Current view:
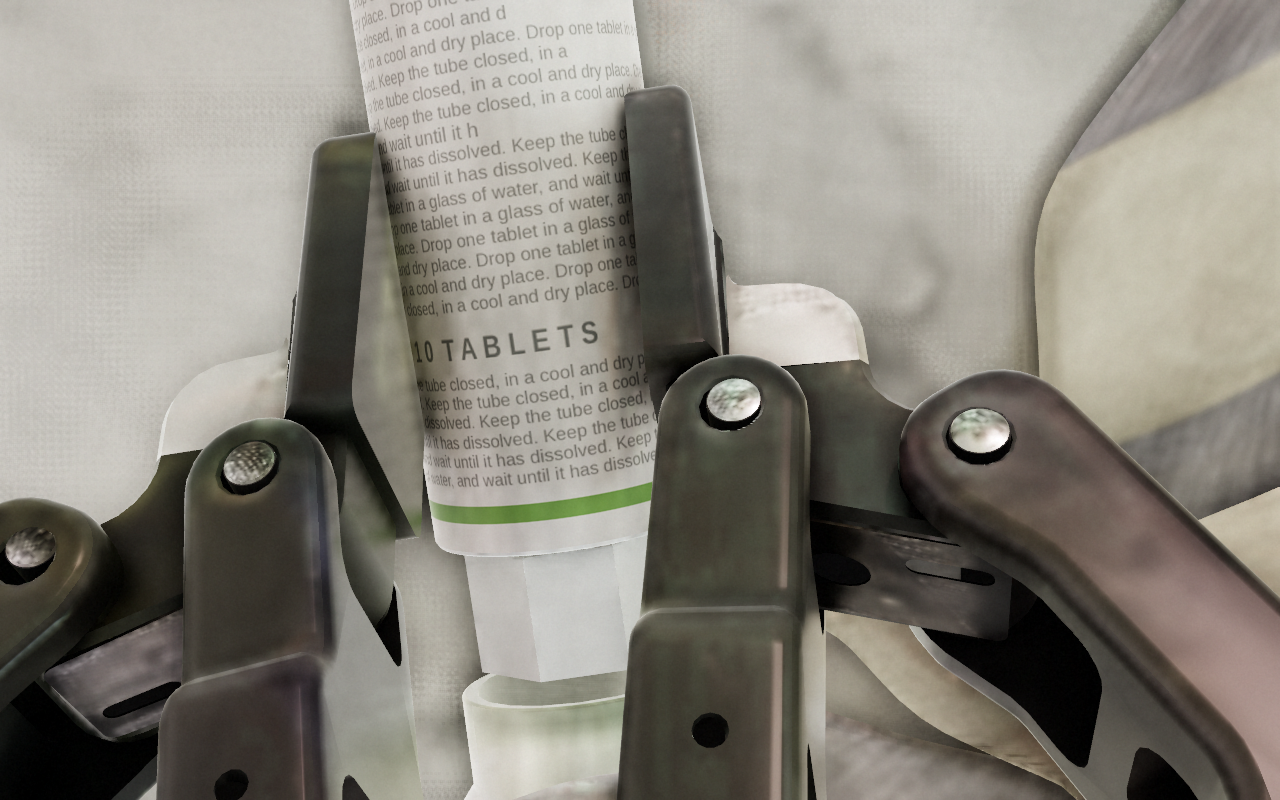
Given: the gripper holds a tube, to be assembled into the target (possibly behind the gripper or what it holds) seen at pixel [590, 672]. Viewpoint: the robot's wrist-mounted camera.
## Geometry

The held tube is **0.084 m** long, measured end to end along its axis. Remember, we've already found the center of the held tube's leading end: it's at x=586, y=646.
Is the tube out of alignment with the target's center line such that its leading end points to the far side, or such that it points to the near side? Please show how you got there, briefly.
If it were straight, the tube would be seen about 78° from end-on
It's seen about 74° from end-on
Its back end leans 78 - 74 = 4° to the near side, so its leading end points to the far side
=> far side
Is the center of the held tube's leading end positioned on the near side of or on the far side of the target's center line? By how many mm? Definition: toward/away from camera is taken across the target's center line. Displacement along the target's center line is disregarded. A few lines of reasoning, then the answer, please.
Leading end at x=586, y=646, target at x=590, y=672
Gap along the axis ≈ 3.5 mm
Pushed straight in, it lands at x=590, y=677
Its miss has a component of 4.9 px to the near side
Scale that way ≈ 2.07 px/mm
Offset = 4.9 / 2.07 = 2.4 mm
=> near side, 2.4 mm
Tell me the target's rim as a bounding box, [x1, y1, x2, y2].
[477, 643, 704, 706]
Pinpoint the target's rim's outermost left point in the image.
x=476, y=691
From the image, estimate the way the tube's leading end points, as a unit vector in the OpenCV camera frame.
[0.14, 0.98, 0.13]
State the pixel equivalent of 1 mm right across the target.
9.1
